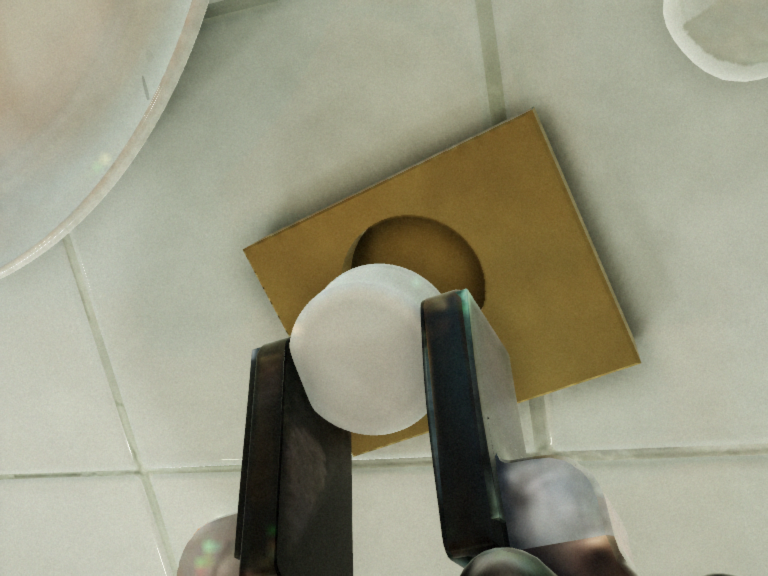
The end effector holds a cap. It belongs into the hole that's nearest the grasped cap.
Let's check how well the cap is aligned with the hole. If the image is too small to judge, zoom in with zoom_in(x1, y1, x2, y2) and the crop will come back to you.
zoom_in(230, 130, 570, 470)
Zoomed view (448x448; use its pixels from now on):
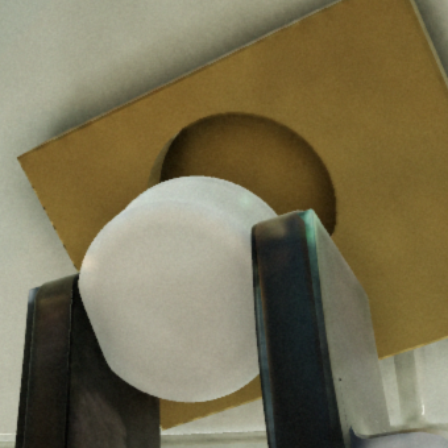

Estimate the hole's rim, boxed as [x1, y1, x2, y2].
[146, 112, 336, 296]

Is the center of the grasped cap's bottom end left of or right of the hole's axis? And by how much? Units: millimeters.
Right, 0.6 mm

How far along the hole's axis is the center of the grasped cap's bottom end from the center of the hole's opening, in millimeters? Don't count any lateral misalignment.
26.9 mm

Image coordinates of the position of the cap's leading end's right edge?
(301, 282)

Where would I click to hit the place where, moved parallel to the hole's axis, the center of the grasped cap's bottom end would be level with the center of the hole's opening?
(242, 210)

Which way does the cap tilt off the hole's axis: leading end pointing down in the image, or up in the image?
Down

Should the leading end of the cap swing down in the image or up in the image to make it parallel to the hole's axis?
Up

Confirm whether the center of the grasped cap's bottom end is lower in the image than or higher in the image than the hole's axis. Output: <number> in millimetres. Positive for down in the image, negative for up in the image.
0.3

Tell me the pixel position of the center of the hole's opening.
(238, 207)

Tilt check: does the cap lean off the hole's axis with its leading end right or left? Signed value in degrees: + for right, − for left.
0

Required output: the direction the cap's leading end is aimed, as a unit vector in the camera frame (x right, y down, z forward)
[0.24, -0.24, 0.94]

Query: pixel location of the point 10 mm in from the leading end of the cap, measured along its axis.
(182, 298)
